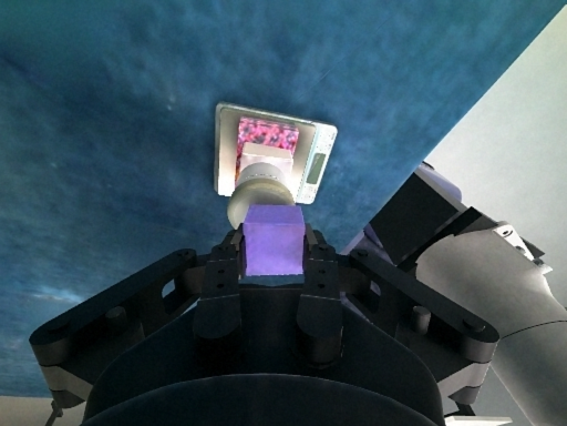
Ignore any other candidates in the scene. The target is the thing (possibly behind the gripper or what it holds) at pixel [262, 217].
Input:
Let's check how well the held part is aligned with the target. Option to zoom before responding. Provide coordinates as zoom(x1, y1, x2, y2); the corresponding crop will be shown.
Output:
zoom(200, 150, 340, 290)
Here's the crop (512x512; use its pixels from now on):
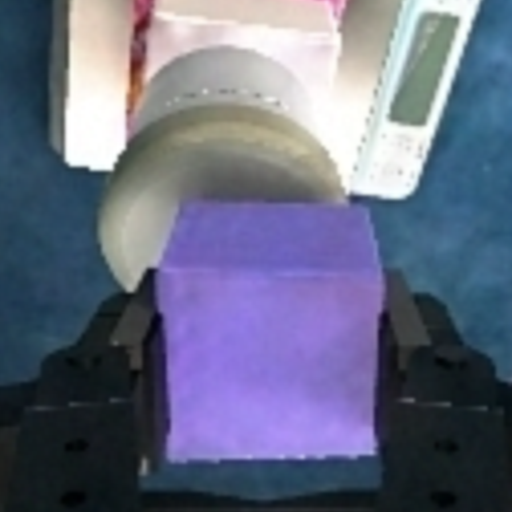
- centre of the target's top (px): [226, 248]
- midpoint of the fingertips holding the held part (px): [274, 327]
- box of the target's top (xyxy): [109, 151, 339, 330]
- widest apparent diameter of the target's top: 230 px
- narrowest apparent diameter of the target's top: 179 px
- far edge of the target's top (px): [231, 330]
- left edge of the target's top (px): [110, 252]
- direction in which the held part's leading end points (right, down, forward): [-0.02, -0.38, 0.92]
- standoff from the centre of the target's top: 10.5 mm
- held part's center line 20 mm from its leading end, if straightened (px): [280, 350]
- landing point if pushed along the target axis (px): [272, 248]
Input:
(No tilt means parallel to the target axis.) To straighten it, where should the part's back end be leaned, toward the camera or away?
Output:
It should be leaned away from the camera.
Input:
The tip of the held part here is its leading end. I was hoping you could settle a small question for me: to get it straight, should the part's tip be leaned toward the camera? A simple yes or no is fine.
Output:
Yes
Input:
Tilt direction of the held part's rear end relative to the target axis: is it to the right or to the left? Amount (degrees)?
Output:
3° left
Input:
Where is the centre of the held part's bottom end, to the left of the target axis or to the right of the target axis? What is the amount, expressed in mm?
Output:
10.0 mm right
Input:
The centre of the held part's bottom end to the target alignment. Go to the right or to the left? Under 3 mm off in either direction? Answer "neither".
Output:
left
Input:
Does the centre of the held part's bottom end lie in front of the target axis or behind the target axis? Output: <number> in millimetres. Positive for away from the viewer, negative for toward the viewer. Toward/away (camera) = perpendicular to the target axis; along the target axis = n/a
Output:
+0.6
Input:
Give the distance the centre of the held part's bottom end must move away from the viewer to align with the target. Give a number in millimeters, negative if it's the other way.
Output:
-0.6
